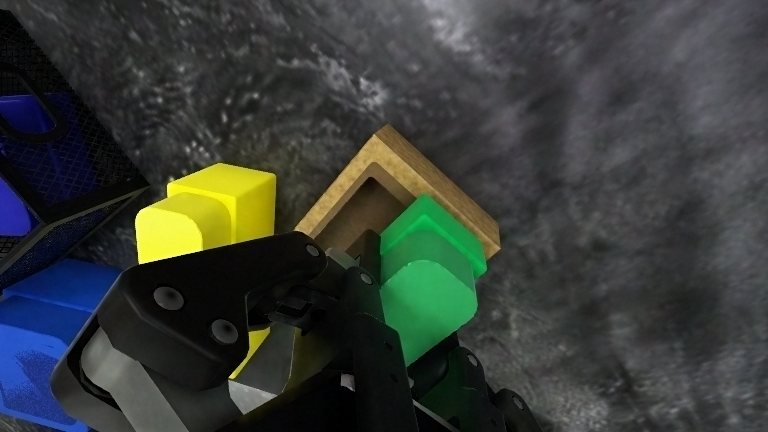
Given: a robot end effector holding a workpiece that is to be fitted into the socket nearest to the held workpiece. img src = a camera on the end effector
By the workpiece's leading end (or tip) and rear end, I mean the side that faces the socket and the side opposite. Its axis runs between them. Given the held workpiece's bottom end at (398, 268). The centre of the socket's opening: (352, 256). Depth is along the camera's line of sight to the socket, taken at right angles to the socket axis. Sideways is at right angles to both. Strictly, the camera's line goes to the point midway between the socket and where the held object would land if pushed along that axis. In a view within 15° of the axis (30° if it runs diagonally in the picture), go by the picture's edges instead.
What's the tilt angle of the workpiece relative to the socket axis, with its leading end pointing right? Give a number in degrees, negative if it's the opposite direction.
-8
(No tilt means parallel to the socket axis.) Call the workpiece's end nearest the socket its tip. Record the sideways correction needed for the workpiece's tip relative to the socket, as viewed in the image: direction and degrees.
Right, 8°
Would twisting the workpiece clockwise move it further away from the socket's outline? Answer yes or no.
Yes
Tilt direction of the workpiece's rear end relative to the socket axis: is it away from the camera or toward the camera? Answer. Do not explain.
away
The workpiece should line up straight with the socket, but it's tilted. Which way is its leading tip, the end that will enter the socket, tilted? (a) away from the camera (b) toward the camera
b
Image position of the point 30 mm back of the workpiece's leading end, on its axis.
(392, 315)
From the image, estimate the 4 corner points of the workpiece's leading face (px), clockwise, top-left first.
(321, 290), (424, 191), (483, 243), (377, 332)
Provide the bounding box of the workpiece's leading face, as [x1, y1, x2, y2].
[321, 191, 483, 332]
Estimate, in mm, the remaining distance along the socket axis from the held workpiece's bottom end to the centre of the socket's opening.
3.9 mm
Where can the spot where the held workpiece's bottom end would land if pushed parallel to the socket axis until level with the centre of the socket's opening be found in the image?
(400, 264)
